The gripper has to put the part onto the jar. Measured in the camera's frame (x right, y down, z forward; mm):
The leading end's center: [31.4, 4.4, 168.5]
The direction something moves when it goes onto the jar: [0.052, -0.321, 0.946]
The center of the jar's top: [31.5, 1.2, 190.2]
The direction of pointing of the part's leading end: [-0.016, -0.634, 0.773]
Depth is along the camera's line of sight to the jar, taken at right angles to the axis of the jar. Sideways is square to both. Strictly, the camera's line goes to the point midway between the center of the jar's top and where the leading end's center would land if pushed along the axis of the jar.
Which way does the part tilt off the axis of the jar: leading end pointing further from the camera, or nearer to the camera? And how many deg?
21 deg nearer
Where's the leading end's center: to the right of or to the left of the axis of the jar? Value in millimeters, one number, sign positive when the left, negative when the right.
-2.3
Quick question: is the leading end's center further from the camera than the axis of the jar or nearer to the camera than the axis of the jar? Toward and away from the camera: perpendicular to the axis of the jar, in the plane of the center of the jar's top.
Nearer
